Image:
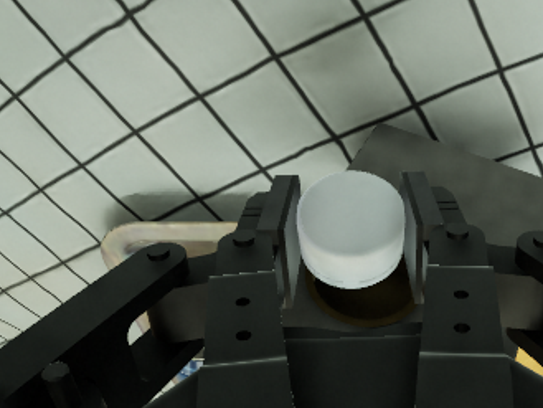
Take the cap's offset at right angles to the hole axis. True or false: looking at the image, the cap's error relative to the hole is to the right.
False
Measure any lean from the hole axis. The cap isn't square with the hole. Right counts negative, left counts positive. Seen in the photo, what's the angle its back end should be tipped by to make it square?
-5°
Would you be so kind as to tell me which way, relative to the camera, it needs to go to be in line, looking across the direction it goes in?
Toward the camera
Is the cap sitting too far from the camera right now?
Yes
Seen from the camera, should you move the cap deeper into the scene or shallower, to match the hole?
Shallower
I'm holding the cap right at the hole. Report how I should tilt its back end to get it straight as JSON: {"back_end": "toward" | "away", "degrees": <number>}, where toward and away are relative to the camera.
{"back_end": "away", "degrees": 7}
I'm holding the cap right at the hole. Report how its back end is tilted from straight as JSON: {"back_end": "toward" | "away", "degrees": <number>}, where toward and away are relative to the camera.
{"back_end": "toward", "degrees": 7}
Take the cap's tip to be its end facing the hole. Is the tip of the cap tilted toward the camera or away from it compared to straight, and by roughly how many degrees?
Away from the camera, 7°
